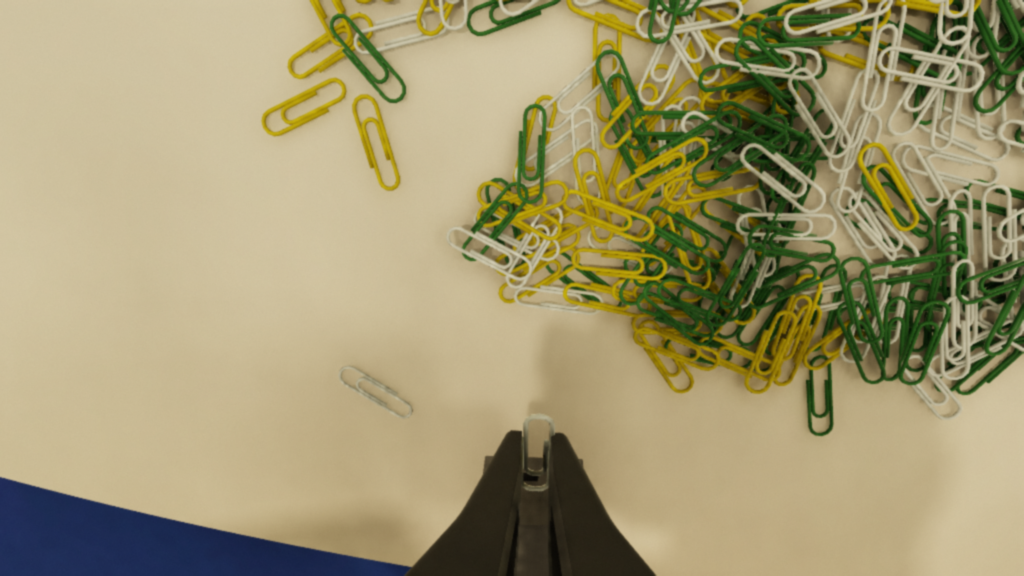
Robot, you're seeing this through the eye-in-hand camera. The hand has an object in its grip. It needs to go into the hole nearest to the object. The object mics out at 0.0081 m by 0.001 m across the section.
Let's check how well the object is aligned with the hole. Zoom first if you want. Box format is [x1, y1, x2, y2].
[450, 340, 660, 550]
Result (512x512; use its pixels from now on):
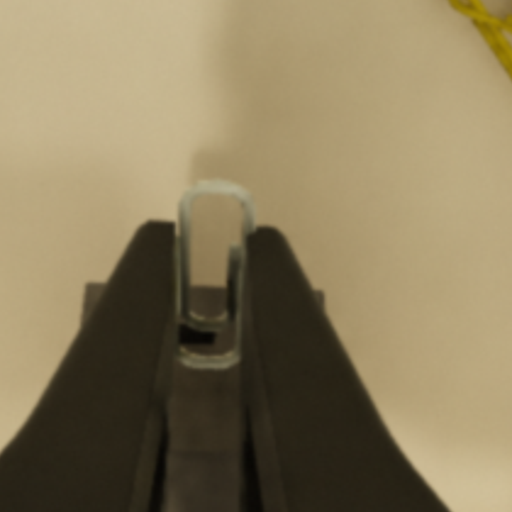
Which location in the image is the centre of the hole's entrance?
(171, 333)
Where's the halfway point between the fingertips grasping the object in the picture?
(209, 272)
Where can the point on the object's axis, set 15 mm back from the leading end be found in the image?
(208, 279)
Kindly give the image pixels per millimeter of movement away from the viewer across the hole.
7.9
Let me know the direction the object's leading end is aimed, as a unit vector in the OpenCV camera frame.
[0.01, 0.81, 0.59]
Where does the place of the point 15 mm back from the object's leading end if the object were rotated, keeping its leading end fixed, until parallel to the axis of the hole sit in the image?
(208, 266)
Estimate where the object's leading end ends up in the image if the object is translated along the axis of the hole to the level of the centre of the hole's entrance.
(205, 387)
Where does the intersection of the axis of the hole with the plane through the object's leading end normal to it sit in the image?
(171, 313)
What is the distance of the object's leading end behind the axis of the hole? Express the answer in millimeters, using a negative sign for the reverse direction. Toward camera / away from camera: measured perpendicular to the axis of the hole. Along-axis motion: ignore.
-6
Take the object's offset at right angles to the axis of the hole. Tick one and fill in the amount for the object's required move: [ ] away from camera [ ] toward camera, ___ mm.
Away from camera, 6 mm
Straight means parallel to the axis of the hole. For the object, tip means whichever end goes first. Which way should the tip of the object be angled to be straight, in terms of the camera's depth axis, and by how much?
Toward the camera, 6°
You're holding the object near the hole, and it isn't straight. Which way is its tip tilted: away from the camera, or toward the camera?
away
